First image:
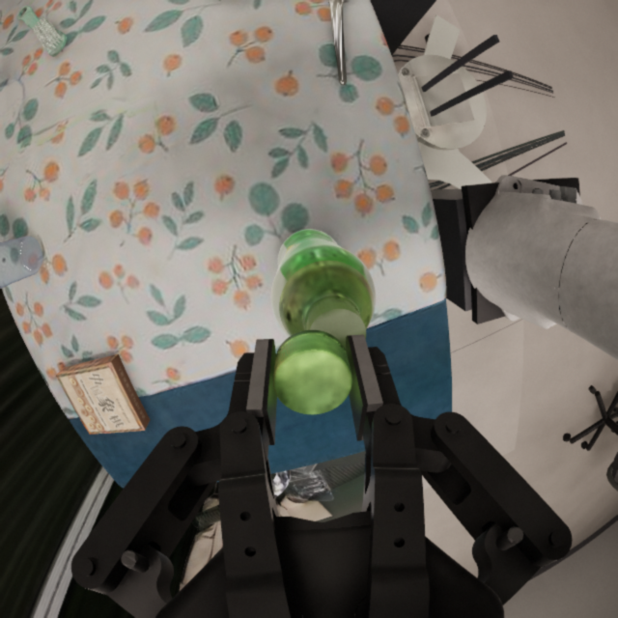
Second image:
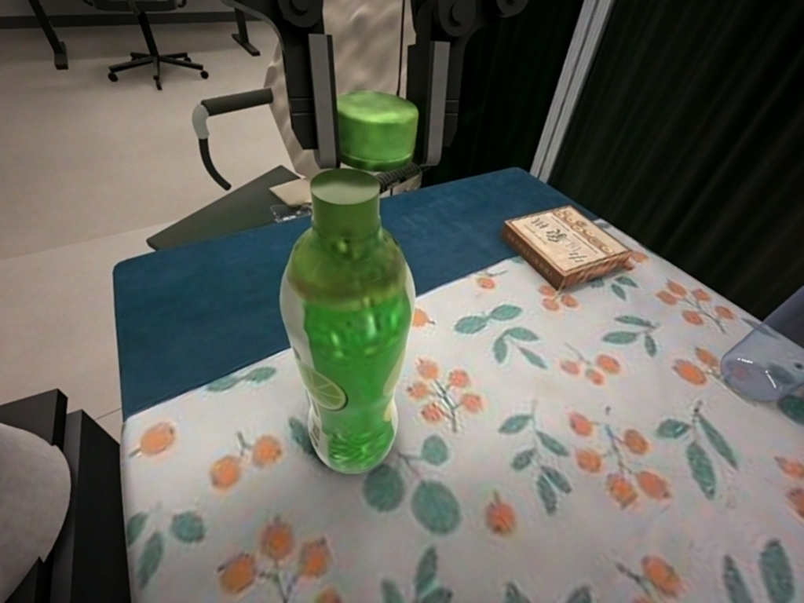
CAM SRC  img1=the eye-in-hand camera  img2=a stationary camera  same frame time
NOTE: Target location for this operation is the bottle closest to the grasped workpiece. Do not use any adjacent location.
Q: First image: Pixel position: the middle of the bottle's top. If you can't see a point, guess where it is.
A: (337, 336)

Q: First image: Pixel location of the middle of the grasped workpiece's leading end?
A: (311, 363)

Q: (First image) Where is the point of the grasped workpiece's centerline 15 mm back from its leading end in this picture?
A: (312, 382)

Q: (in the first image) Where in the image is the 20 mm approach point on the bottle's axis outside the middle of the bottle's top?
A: (345, 358)

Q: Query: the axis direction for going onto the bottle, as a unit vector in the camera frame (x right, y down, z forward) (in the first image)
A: [-0.06, -0.33, 0.94]

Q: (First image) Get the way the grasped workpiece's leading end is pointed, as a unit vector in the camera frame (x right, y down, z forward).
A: [-0.02, -0.33, 0.94]

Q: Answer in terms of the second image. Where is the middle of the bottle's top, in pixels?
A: (345, 184)

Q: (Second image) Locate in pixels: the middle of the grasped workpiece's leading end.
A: (373, 152)

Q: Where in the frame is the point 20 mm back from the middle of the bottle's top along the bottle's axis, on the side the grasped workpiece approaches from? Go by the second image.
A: (343, 128)

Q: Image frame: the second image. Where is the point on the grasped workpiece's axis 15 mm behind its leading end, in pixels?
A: (375, 110)

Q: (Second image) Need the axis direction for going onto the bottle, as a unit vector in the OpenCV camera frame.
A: [-0.07, 0.69, 0.72]

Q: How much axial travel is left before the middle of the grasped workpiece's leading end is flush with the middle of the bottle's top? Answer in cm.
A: 0.8 cm

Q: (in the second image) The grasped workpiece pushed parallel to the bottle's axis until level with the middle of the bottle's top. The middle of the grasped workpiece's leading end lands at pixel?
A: (372, 171)

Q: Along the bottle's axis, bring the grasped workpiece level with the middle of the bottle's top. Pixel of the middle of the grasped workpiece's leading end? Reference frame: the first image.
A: (310, 354)

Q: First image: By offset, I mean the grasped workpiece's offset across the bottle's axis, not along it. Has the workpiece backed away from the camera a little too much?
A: Yes

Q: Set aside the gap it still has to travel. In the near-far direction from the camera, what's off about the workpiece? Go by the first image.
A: It's too far from the camera.

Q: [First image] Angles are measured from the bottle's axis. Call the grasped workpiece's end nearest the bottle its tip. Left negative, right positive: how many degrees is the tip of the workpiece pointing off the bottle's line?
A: 2°

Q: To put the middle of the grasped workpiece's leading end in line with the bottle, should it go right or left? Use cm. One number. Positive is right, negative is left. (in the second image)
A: -1.0

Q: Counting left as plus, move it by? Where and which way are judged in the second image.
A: 10 mm

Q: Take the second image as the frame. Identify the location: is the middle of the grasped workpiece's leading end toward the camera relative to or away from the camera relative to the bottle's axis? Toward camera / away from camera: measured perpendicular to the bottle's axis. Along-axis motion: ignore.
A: Away

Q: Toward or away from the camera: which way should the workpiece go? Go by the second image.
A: Toward the camera
